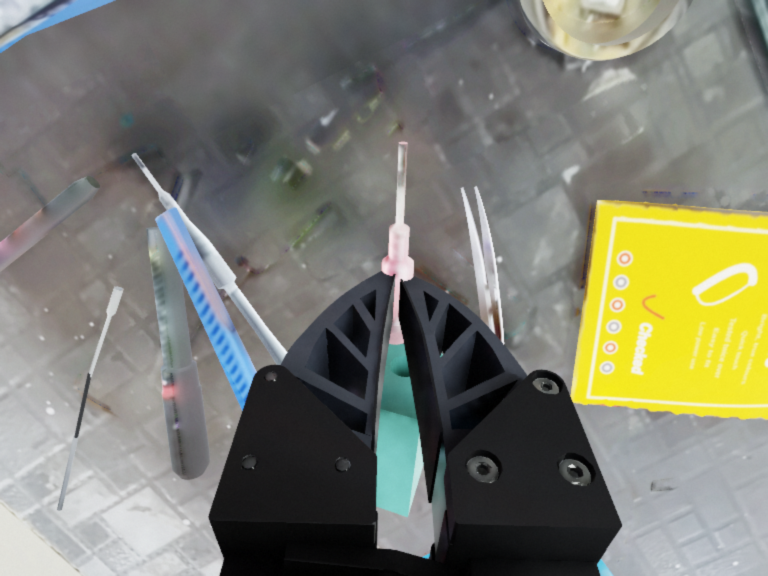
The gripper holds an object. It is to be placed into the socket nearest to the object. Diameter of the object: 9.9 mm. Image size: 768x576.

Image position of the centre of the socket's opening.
(404, 366)

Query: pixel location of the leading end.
(394, 335)

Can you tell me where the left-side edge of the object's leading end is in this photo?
(380, 333)

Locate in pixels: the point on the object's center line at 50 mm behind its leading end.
(400, 197)

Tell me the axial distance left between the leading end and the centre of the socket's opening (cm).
1.73 cm

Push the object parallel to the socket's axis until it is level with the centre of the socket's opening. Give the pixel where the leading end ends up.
(392, 371)

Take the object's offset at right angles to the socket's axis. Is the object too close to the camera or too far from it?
Too close

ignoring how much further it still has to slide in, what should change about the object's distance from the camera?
make it farther

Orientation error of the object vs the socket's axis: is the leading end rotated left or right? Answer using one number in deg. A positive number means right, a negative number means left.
1

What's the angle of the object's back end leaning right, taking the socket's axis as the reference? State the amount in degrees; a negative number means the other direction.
-1

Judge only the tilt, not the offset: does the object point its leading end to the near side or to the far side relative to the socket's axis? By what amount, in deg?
near side, 1 deg
